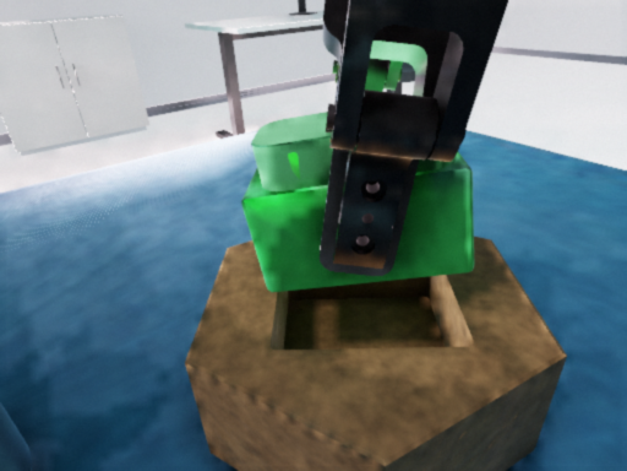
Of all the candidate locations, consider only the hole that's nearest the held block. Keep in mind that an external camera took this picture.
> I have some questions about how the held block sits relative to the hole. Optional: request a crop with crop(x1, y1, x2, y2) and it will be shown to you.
crop(160, 70, 530, 440)
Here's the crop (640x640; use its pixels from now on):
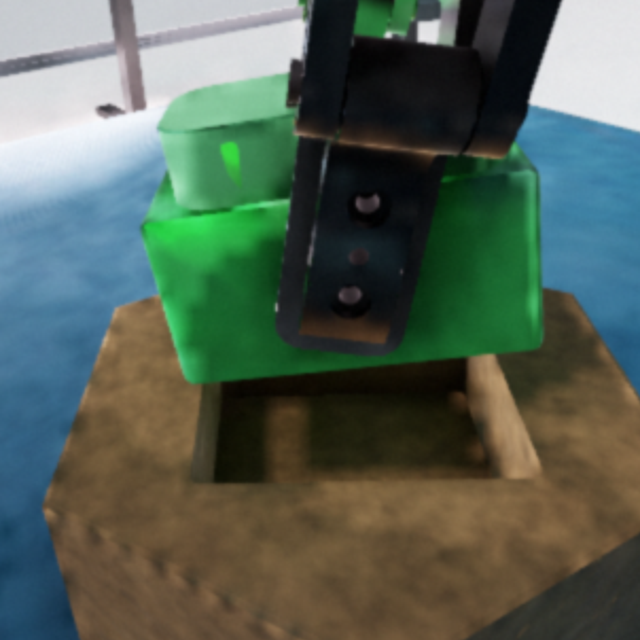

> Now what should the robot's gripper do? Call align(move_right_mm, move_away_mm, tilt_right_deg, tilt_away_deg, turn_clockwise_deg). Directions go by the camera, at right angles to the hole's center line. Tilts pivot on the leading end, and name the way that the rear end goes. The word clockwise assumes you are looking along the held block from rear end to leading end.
align(0.1, -6.7, 8, 1, -3)

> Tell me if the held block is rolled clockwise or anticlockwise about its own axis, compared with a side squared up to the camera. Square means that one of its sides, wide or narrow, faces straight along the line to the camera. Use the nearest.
clockwise
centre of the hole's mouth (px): (351, 380)
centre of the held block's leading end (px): (352, 283)
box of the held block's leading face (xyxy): [182, 204, 545, 387]
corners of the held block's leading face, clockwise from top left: (221, 238), (483, 204), (545, 350), (182, 387)
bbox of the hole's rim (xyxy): [186, 303, 546, 484]
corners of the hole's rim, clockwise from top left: (213, 311), (473, 303), (546, 477), (186, 484)
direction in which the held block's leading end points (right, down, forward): [0.18, 0.85, 0.50]
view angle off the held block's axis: 59 deg
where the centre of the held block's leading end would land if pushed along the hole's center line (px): (351, 362)
